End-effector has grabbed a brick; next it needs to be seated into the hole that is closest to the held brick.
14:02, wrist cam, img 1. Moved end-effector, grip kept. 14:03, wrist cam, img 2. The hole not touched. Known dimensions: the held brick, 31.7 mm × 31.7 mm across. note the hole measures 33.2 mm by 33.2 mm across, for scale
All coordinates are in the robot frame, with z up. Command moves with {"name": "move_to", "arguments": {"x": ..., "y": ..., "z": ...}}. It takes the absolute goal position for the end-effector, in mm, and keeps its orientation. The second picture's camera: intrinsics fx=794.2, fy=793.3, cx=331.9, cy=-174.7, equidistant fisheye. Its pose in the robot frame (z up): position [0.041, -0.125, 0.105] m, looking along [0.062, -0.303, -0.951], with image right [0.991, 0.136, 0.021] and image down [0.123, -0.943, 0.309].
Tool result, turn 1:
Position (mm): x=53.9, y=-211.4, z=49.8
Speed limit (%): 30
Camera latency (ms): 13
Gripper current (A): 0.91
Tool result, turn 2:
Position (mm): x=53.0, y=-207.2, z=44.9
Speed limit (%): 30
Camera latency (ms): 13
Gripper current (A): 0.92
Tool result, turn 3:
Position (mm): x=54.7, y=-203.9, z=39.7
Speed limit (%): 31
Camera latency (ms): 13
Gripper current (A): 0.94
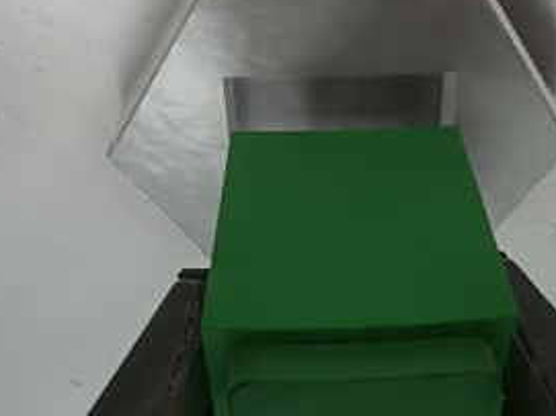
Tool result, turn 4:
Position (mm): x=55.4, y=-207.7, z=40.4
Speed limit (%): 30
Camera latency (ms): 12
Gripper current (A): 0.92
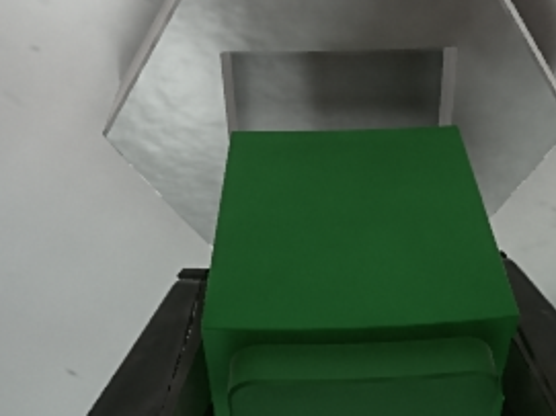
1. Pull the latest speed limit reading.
30%
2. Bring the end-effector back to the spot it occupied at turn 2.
{"name": "move_to", "arguments": {"x": 53.0, "y": -207.2, "z": 44.9}}
